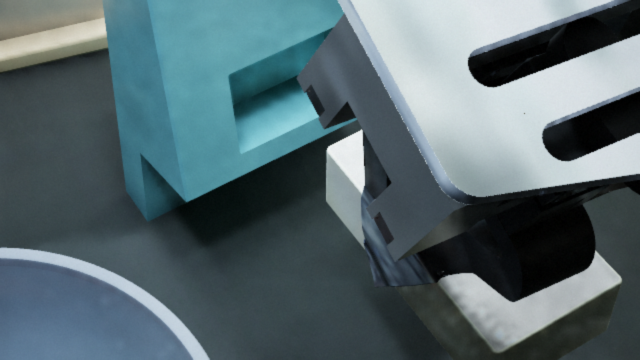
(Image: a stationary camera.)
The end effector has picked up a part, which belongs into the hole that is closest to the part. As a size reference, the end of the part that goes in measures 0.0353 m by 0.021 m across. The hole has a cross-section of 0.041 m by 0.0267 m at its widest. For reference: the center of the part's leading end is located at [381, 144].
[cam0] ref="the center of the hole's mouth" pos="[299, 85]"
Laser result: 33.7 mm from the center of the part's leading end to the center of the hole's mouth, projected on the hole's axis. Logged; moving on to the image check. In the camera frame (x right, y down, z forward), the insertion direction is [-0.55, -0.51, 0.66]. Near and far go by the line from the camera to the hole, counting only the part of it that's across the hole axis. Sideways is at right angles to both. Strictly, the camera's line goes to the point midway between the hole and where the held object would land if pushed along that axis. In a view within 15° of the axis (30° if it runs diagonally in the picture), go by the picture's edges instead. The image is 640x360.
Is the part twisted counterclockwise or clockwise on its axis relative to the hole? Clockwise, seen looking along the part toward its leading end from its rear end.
counterclockwise
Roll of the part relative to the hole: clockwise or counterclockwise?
counterclockwise
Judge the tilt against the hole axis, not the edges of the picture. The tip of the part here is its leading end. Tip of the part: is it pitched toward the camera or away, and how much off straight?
Toward, 9.5°
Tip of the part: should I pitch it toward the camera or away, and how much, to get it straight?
Away, 9.5°
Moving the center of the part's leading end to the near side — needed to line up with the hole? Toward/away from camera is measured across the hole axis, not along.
yes
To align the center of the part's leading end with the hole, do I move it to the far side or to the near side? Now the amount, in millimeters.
1.6 mm to the near side
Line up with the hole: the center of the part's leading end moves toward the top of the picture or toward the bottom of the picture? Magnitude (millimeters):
2.3 mm down
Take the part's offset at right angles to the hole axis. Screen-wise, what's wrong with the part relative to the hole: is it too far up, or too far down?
It's too far up on the screen.
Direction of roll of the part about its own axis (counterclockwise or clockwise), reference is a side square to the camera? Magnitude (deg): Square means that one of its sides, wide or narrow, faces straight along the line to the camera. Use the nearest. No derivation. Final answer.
26.6° clockwise
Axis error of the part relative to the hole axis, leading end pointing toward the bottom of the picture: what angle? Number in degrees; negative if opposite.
-7.1
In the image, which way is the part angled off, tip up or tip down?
Tip up
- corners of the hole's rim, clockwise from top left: [227, 74], [359, 15], [365, 94], [240, 154]
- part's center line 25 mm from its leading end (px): [440, 211]
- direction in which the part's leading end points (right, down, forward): [-0.54, -0.66, 0.51]
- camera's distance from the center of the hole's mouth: 37.8 cm
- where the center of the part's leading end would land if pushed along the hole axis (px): [308, 81]
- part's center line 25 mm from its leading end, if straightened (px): [442, 195]
